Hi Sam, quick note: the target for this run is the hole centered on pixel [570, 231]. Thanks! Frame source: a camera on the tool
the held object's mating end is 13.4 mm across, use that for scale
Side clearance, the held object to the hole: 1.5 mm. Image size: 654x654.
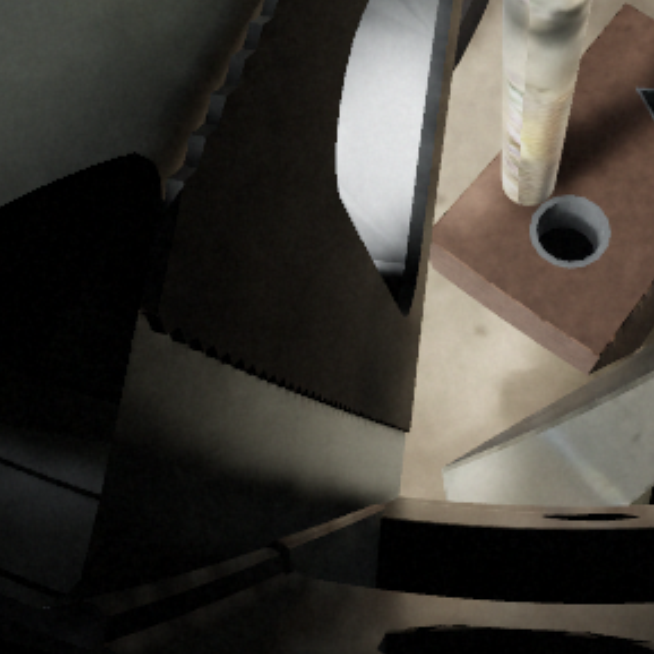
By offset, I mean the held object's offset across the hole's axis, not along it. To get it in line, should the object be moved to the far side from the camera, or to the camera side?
To the camera side, 11.7 mm.
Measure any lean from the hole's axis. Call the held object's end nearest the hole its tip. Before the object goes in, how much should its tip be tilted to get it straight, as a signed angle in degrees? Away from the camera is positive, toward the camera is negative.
-5°
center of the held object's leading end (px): (528, 181)
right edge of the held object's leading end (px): (555, 185)
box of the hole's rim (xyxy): [536, 201, 602, 261]
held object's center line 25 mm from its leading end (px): (532, 151)
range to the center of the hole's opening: 22.1 cm
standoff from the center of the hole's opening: 0.6 mm
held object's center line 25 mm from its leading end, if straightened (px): (532, 143)
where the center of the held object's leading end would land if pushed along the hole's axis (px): (528, 181)
